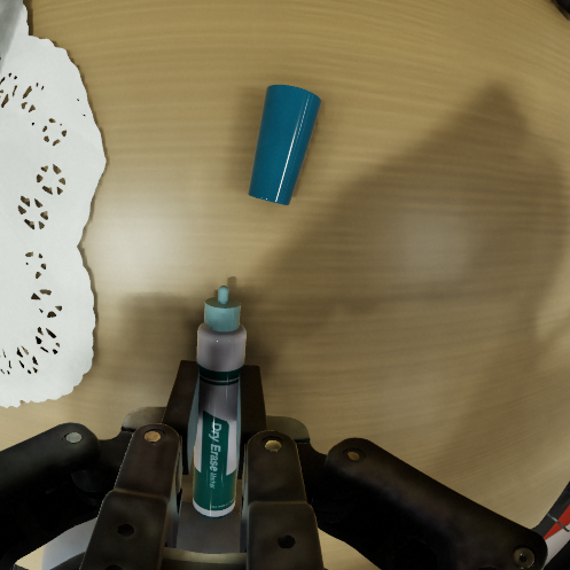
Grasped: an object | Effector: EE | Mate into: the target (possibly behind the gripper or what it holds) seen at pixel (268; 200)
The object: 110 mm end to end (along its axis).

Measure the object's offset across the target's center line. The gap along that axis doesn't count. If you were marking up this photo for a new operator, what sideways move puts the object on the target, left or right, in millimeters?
Right, 6.9 mm
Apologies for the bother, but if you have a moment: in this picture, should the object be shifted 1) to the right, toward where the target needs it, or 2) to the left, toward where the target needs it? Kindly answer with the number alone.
1
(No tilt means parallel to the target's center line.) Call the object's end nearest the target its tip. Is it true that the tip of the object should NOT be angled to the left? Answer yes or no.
yes
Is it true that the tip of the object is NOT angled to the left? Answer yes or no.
no
